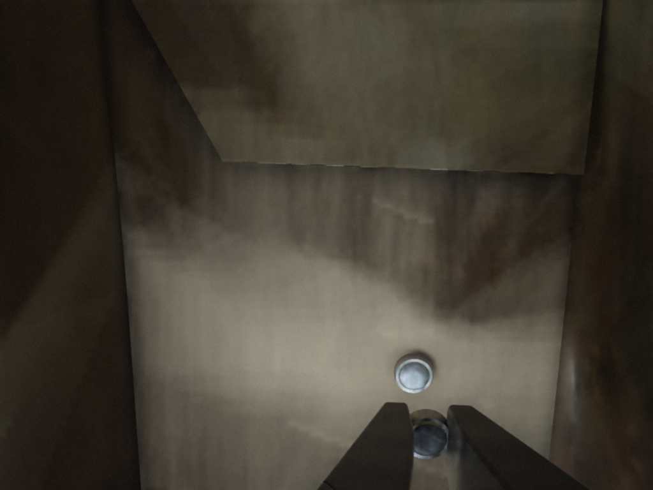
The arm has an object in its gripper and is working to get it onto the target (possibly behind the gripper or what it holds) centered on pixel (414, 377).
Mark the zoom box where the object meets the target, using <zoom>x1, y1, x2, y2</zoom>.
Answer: <zoom>360, 340, 510, 490</zoom>
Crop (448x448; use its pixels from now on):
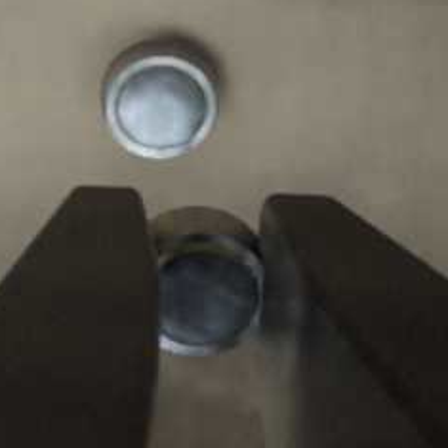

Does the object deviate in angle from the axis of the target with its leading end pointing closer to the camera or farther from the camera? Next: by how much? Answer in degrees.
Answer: 1° closer

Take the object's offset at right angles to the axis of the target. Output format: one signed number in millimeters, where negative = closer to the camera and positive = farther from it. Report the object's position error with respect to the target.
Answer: -2

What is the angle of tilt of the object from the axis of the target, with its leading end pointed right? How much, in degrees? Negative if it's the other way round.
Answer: 1

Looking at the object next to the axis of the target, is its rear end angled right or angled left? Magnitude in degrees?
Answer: 1° left

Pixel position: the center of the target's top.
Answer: (161, 111)

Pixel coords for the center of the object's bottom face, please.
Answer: (194, 267)

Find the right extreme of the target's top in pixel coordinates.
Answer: (218, 100)

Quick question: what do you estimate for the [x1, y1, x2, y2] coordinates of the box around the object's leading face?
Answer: [122, 202, 267, 331]

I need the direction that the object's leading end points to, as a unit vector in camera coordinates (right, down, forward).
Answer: [0.06, -0.24, 0.97]

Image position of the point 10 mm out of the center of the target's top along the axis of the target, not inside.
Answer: (176, 176)

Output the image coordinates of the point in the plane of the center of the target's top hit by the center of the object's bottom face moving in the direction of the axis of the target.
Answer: (155, 89)

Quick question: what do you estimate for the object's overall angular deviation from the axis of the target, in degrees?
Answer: 1
